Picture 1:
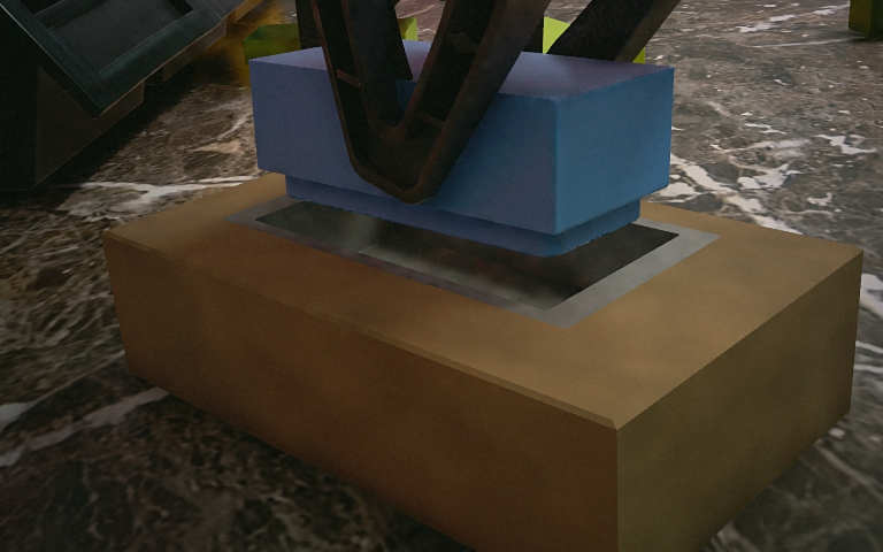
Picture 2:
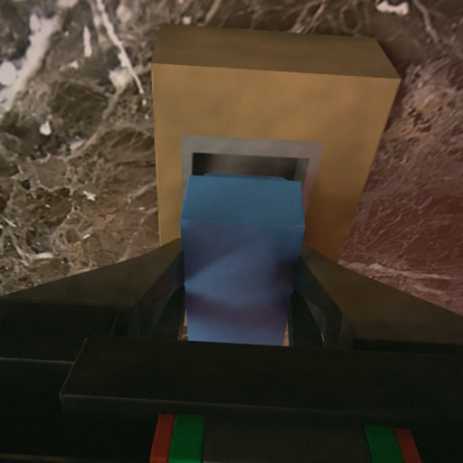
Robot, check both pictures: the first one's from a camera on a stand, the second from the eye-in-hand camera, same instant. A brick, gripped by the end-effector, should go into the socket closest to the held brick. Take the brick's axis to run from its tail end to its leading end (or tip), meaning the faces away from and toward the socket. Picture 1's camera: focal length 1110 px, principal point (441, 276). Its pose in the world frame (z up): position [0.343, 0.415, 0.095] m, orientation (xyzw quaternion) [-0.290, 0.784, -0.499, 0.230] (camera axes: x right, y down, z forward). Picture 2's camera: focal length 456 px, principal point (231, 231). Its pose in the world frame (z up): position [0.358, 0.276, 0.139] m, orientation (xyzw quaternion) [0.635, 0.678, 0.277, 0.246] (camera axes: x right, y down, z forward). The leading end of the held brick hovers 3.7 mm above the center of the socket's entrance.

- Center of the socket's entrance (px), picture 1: (455, 226)
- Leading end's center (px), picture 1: (454, 205)
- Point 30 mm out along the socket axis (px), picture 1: (442, 49)
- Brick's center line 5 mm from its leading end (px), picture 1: (453, 176)
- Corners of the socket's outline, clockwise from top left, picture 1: (253, 219), (390, 167), (681, 234), (546, 311)
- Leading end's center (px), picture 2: (240, 245)
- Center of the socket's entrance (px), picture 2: (241, 237)
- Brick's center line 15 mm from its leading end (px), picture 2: (238, 279)
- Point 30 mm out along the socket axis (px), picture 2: (244, 308)
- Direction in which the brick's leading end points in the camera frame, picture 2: [0.05, -0.69, 0.72]
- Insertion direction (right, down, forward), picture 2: [-0.02, -0.69, 0.73]
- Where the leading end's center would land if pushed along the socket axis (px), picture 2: (240, 237)
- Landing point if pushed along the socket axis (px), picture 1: (455, 226)

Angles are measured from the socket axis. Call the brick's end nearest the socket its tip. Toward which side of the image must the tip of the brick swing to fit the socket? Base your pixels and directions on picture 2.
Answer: Left

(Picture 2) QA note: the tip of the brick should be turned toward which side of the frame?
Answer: Left

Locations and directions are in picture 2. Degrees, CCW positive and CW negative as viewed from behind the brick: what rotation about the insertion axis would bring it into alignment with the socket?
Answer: -2.6°

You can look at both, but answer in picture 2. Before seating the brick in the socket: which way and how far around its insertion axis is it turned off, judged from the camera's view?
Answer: counterclockwise 2.6°

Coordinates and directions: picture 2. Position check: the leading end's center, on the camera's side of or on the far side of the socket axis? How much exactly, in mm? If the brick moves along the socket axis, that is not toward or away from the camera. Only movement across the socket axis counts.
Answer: 0 mm

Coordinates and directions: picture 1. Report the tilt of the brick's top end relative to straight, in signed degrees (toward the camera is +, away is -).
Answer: -3.3°

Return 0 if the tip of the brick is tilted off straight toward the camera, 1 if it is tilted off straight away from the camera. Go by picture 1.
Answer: 0
